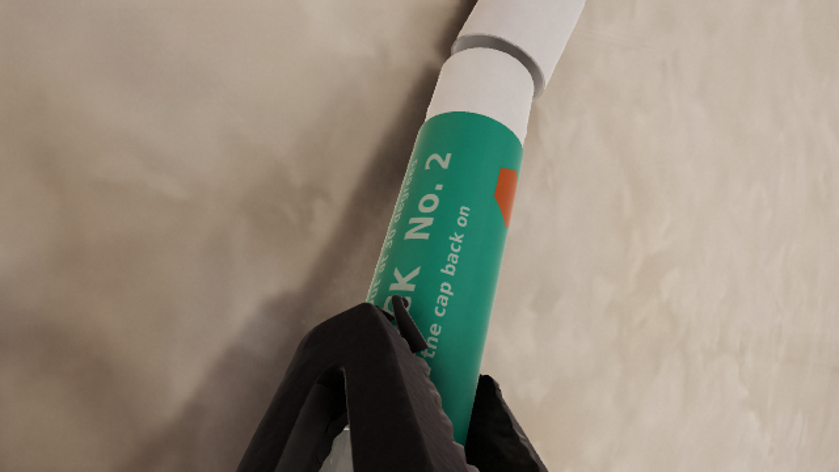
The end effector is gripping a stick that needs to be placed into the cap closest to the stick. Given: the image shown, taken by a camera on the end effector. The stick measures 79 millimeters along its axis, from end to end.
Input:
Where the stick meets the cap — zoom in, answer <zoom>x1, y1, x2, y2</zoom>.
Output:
<zoom>200, 20, 610, 430</zoom>
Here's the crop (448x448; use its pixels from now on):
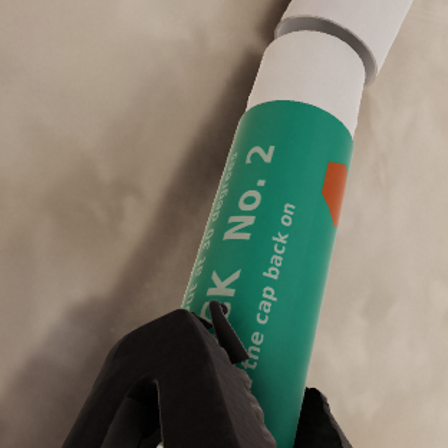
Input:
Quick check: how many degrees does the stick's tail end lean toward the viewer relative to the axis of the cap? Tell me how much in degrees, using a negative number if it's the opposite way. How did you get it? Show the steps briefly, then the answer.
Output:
If it were straight, the stick would be seen about 58° from end-on
It's seen about 46° from end-on
Its tail end leans 58 - 46 = 12° toward the viewer, so its leading end points away from the viewer
=> 12
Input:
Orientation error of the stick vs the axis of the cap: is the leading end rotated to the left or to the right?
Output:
Left
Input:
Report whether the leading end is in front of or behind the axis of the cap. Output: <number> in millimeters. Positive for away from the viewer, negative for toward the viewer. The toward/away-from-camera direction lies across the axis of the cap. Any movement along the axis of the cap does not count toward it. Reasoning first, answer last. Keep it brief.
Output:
Leading end at (313, 69), cap at (324, 55)
Gap along the axis ≈ 3.7 mm
Pushed straight in, it lands at (322, 53)
Its miss has a component of 0.7 px toward the viewer
Scale that way ≈ 3.32 px/mm
Offset = 0.7 / 3.32 = 0.2 mm
=> -0.2
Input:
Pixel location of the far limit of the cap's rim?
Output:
(311, 80)
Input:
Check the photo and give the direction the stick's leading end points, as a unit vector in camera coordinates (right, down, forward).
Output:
[0.24, -0.84, 0.49]
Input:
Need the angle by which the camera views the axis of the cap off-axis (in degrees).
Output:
56 degrees
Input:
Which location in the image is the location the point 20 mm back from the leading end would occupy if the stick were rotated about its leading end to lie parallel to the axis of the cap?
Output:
(263, 163)
